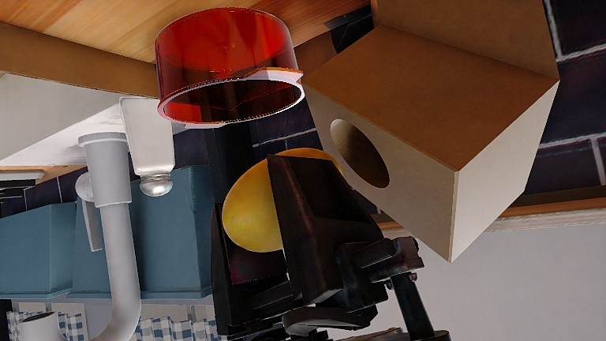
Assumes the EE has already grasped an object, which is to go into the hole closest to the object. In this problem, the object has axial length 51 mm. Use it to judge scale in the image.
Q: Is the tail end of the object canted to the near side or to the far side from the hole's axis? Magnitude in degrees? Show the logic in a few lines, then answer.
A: If it were straight, the object would be seen about 72° from end-on
It's seen about 68° from end-on
Its tail end leans 72 - 68 = 4° to the near side, so its leading end points to the far side
=> 4° to the near side
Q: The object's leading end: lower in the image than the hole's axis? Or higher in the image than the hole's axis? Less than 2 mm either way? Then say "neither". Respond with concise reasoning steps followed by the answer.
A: Leading end at (336, 164), hole at (358, 154)
Gap along the axis ≈ 10.1 mm
Pushed straight in, it lands at (354, 149)
Its miss has a component of 6.6 px toward the top of the picture
Scale that way ≈ 2.41 px/mm
Offset = 6.6 / 2.41 = 2.7 mm
=> higher
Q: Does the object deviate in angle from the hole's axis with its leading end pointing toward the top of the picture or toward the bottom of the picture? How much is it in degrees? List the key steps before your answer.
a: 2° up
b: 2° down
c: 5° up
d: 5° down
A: Leading end at (336, 164)
50 mm back along its center line: (230, 233)
If it were straight, that would be at (237, 243)
The difference has a component of 12.2 px toward the top of the picture
At about 2.69 px/mm, that's 12.2 / 2.69 = 4.5 mm
Its tail end leans asin(4.5 / 50) = 5° that way, so its leading end points toward the bottom of the picture
=> d
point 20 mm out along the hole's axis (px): (322, 184)
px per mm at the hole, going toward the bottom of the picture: 2.4
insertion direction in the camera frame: [0.77, -0.60, 0.23]
